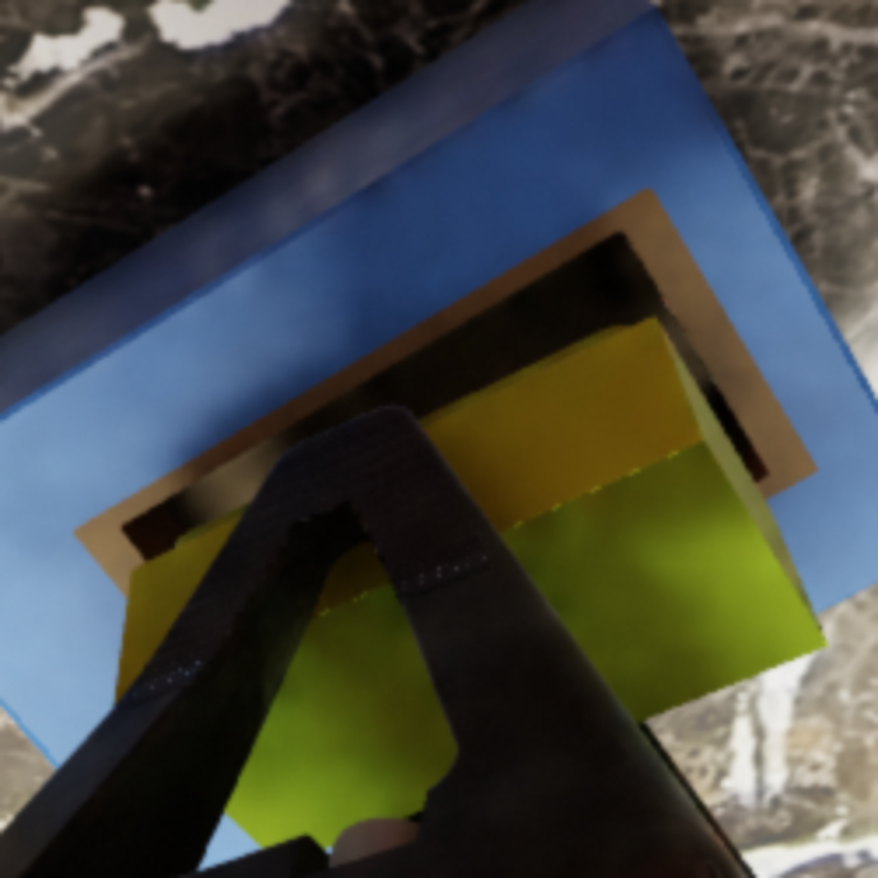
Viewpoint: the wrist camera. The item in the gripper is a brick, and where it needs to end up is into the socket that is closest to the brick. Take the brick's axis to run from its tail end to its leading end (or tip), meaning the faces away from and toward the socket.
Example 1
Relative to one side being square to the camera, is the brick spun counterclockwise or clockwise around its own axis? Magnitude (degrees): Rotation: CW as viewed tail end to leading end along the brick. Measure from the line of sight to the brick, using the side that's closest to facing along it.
23 degrees counterclockwise
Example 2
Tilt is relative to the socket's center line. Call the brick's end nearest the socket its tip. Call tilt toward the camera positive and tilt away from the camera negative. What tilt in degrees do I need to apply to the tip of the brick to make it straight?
-14°
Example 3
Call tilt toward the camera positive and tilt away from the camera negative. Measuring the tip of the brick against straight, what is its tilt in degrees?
+14°
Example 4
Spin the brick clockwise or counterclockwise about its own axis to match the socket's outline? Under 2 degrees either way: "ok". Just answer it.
ok
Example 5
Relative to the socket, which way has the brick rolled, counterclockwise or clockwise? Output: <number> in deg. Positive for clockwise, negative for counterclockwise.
1
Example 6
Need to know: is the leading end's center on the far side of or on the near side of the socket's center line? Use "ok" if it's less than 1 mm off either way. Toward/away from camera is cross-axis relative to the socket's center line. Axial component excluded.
Near side
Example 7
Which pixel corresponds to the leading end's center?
(445, 509)
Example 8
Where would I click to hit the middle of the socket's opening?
(443, 501)
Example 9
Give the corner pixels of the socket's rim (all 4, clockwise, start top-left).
(118, 527), (621, 228), (771, 474), (288, 738)
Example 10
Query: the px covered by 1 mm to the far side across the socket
7.5
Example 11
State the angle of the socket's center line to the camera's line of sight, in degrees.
30
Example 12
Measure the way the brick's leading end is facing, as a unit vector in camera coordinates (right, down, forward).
[-0.04, -0.55, 0.84]
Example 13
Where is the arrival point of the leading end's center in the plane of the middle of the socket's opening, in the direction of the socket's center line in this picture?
(440, 477)
